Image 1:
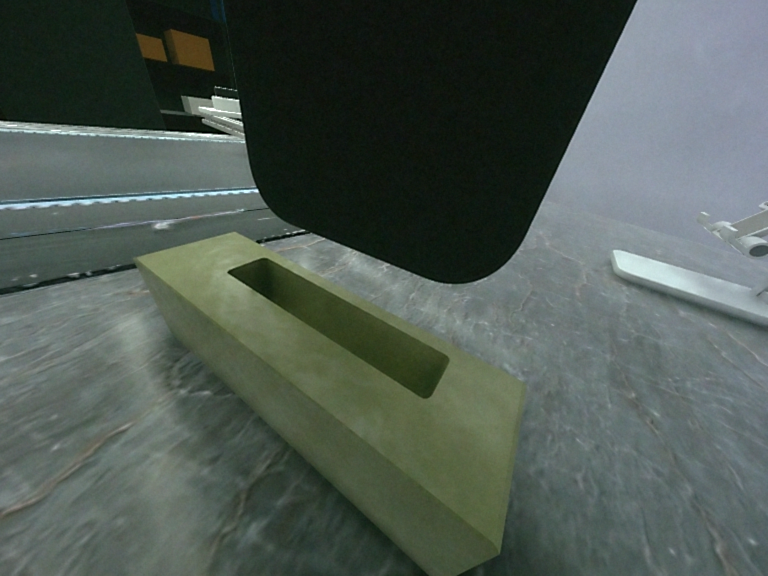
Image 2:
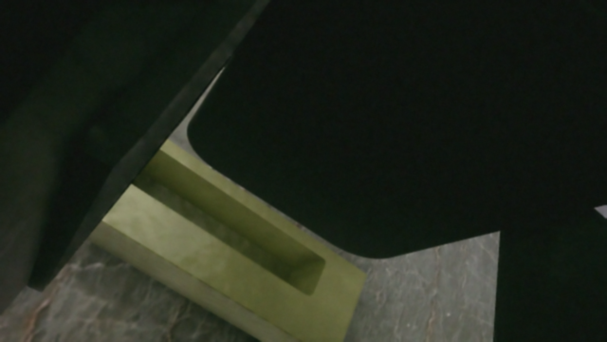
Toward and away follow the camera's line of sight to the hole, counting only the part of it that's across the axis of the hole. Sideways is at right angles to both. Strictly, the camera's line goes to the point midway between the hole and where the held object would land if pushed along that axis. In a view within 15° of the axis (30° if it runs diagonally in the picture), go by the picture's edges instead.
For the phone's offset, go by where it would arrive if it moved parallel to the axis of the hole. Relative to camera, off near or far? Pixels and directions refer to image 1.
Far
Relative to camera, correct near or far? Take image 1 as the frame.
Near
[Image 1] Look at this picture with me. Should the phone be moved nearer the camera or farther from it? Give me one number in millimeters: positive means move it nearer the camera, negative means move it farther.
+3.8 mm
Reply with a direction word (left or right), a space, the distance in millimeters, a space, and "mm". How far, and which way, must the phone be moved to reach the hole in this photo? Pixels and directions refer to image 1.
left 10.2 mm
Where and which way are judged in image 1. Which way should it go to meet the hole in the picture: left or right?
Left
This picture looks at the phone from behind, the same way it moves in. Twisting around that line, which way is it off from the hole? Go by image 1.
Counterclockwise.
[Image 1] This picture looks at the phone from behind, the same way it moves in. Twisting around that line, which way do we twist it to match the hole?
Clockwise.
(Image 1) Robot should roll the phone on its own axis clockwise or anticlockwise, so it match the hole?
clockwise
